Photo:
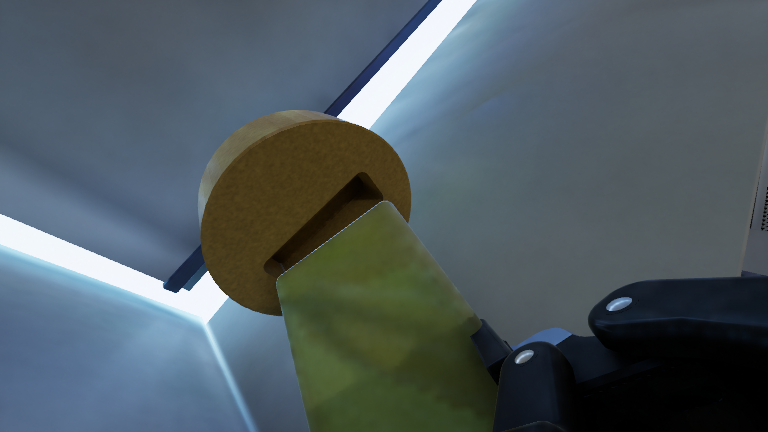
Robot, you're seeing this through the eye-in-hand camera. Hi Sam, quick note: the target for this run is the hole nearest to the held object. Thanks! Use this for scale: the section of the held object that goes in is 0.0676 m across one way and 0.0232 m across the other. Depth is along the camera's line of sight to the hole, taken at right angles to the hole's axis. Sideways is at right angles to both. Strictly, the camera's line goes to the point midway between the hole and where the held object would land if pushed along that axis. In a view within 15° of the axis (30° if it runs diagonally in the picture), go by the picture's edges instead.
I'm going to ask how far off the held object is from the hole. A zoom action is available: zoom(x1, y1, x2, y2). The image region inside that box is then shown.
zoom(180, 12, 600, 432)
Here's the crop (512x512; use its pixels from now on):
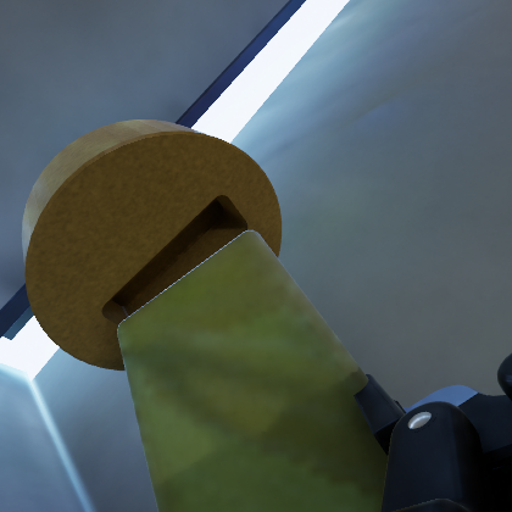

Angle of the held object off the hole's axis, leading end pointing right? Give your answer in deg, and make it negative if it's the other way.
+11

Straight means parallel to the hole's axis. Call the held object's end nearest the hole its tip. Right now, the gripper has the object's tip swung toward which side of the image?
Right

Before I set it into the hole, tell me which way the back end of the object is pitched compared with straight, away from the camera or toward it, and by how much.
Away from the camera by 10°

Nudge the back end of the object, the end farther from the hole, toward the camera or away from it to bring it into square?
Toward the camera

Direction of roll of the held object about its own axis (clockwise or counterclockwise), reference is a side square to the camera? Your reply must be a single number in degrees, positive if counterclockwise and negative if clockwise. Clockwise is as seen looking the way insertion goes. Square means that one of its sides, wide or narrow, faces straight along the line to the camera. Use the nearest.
+17

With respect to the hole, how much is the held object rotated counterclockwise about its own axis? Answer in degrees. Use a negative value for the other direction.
0

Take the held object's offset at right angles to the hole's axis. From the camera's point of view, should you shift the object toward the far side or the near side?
The near side
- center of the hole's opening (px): (180, 266)
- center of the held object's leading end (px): (195, 285)
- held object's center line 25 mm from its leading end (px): (218, 334)
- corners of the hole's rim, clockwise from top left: (96, 312), (223, 190), (251, 228), (140, 338)
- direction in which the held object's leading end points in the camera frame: [-0.44, -0.63, 0.64]
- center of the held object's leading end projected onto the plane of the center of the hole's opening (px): (185, 274)
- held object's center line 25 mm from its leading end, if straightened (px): (224, 320)
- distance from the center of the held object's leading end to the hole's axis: 5 mm
